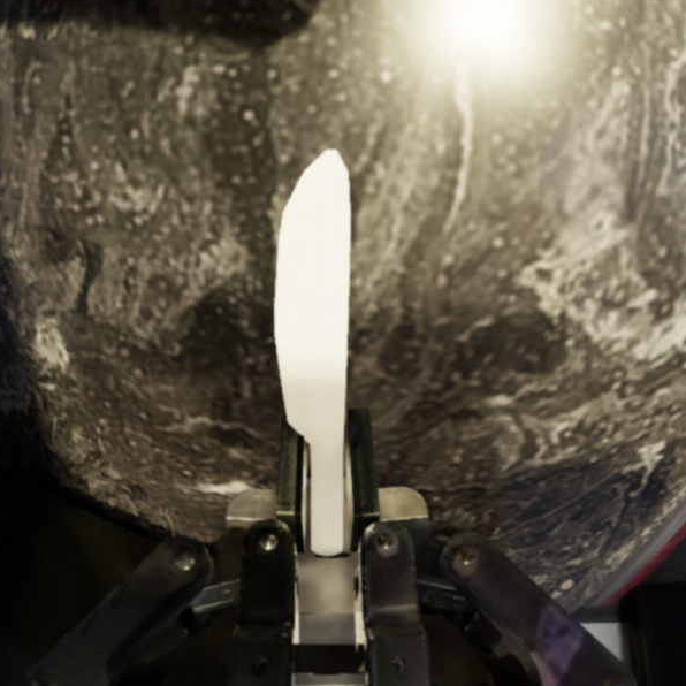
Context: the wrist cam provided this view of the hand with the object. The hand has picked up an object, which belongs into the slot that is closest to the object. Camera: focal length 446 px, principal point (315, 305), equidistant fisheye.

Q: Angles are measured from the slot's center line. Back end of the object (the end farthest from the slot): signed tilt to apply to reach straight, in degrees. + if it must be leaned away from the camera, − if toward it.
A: 9°

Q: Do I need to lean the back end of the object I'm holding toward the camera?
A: No.

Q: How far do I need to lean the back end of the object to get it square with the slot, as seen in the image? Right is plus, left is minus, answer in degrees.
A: -2°

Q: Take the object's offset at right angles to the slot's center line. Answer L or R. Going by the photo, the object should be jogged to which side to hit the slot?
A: R

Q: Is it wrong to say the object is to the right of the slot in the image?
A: Yes
